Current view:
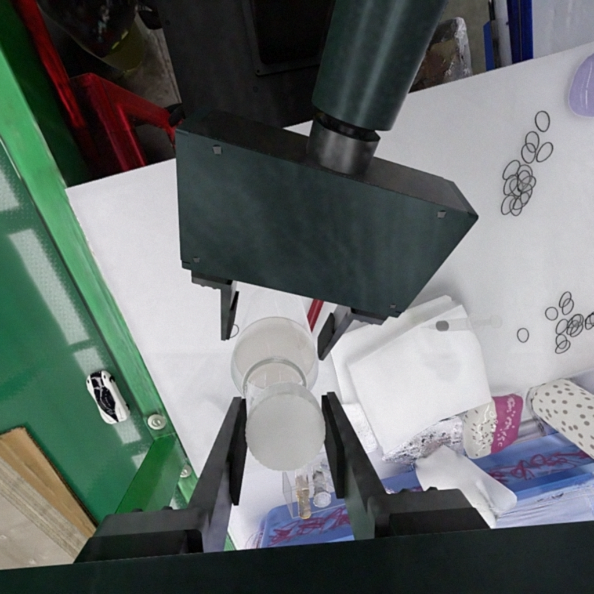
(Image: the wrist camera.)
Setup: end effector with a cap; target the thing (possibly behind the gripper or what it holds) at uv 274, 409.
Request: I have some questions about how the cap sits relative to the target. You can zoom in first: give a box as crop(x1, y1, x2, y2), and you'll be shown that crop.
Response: crop(210, 370, 340, 500)
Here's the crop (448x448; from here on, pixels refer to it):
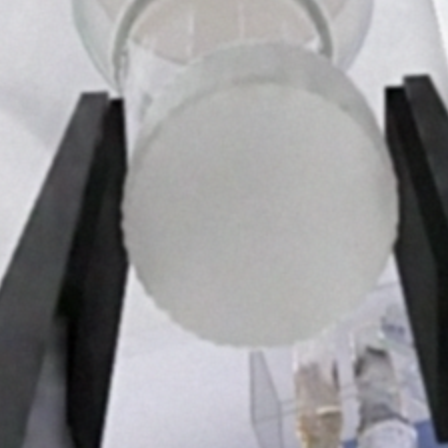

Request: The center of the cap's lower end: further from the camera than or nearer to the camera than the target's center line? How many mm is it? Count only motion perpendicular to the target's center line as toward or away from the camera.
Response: 0.0 mm

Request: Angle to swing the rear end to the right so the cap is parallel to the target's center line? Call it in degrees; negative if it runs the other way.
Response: 0

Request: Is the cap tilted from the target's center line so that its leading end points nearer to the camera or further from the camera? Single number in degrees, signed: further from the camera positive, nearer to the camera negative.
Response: 16

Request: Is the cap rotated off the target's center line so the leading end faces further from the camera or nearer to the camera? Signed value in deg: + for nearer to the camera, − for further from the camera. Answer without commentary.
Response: -16

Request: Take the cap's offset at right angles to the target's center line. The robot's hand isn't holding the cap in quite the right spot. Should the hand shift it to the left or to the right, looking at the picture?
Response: It should shift it to the left.

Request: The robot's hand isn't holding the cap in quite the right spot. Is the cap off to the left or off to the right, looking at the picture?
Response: It's off to the right.

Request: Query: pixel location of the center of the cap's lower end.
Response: [259, 160]

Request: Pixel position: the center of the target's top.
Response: [222, 136]

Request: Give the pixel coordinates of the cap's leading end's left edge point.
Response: [134, 165]

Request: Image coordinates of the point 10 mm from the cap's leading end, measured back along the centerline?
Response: [260, 188]

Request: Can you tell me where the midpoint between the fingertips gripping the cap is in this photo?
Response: [259, 159]

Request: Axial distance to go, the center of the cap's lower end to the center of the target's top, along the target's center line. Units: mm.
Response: 6.0 mm

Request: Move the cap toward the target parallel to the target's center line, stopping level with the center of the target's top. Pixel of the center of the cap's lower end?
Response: [258, 135]
